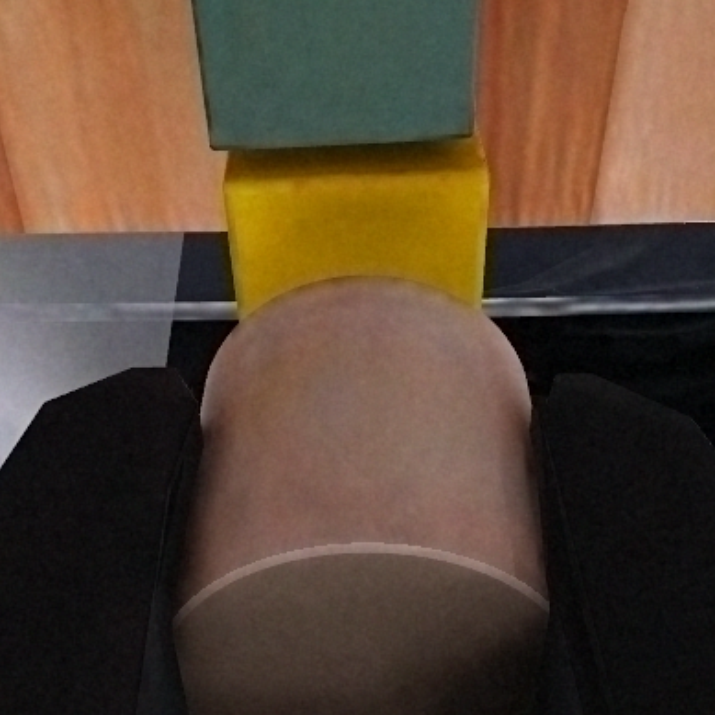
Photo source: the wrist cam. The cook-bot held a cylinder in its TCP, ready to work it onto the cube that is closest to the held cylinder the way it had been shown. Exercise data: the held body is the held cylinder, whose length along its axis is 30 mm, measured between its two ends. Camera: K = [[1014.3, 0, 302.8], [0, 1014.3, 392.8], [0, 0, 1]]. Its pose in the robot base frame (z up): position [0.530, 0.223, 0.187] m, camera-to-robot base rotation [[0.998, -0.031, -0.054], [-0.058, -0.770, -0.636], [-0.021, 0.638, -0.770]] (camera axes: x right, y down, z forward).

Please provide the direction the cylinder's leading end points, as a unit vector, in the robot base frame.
[0.02, 0.00, -1.00]
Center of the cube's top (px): [358, 286]
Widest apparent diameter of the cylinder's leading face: 322 px
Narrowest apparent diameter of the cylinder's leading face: 244 px
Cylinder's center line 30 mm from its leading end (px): [366, 688]
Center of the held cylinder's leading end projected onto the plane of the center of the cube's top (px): [358, 238]
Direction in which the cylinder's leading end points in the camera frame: [0.04, -0.64, 0.77]
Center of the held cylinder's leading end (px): [364, 405]
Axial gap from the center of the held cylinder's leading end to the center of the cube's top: 29.3 mm

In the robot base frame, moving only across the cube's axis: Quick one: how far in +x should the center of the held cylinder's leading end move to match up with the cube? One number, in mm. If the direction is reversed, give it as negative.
-0.2
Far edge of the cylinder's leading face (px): [368, 515]

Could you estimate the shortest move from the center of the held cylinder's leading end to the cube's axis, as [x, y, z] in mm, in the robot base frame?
[-0.2, -6.6, 0.0]

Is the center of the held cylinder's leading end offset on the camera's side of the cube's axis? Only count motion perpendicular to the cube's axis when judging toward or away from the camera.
Yes

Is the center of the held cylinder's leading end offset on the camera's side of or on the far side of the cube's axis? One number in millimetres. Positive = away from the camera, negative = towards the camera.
-6.6
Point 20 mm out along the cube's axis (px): [362, 395]
